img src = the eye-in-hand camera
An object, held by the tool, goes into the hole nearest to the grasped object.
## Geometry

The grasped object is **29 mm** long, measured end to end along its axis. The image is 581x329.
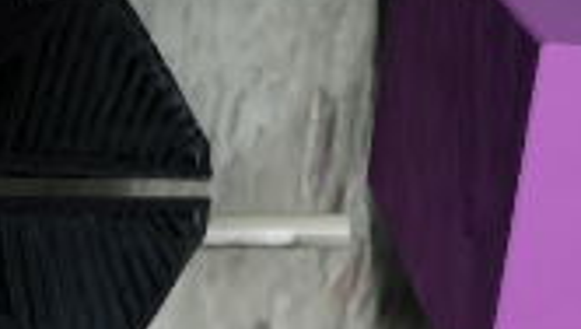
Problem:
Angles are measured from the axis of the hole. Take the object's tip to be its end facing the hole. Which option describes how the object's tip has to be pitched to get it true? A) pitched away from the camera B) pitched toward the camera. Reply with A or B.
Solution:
A

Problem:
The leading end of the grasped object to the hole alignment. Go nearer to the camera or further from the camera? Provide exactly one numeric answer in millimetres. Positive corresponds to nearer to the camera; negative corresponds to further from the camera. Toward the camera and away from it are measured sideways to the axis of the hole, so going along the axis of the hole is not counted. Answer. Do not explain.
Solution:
-0.1

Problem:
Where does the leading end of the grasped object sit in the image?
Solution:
(349, 231)

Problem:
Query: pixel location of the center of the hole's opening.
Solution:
(468, 215)

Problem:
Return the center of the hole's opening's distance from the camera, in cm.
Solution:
20.6 cm

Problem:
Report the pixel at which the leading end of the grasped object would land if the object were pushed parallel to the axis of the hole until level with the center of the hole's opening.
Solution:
(468, 232)
